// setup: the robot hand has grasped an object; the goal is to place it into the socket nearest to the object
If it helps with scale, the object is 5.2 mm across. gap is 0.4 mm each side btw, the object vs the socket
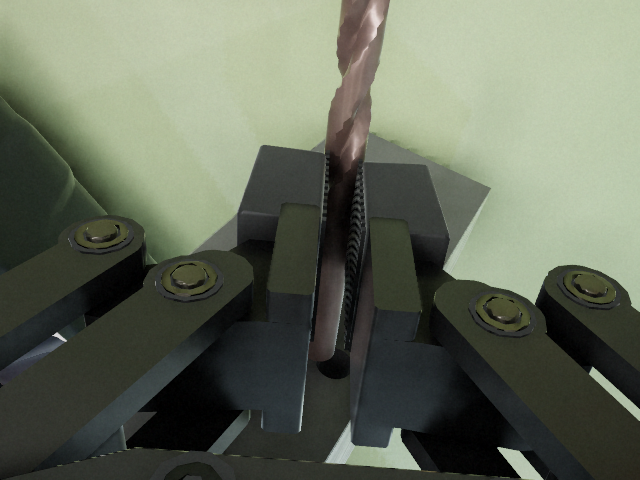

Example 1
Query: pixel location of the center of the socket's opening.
(334, 363)
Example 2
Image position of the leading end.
(318, 349)
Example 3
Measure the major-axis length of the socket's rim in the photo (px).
38 px
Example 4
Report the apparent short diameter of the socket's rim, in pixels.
30 px
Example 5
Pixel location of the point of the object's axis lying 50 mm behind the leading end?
(362, 28)
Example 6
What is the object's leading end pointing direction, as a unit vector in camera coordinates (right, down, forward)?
[-0.10, 0.82, 0.56]
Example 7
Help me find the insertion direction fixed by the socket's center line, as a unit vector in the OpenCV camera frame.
[-0.17, 0.72, 0.68]
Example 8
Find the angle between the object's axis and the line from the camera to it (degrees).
45°
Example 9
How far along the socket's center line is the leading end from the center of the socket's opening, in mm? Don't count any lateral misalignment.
1.8 mm
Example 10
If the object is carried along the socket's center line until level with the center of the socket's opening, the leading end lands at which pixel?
(316, 355)
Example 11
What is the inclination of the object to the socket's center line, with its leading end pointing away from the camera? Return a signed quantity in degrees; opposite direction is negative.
-7
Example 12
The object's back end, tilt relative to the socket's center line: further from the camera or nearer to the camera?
Further
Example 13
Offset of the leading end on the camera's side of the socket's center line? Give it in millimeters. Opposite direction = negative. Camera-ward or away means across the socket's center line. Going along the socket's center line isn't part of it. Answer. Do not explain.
-0.3
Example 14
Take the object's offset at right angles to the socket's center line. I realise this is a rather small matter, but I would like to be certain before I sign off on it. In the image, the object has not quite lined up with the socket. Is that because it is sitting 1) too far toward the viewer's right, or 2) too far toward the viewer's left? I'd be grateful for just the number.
2
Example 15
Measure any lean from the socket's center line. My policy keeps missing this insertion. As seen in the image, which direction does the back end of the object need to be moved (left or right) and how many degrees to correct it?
Right, 6 degrees
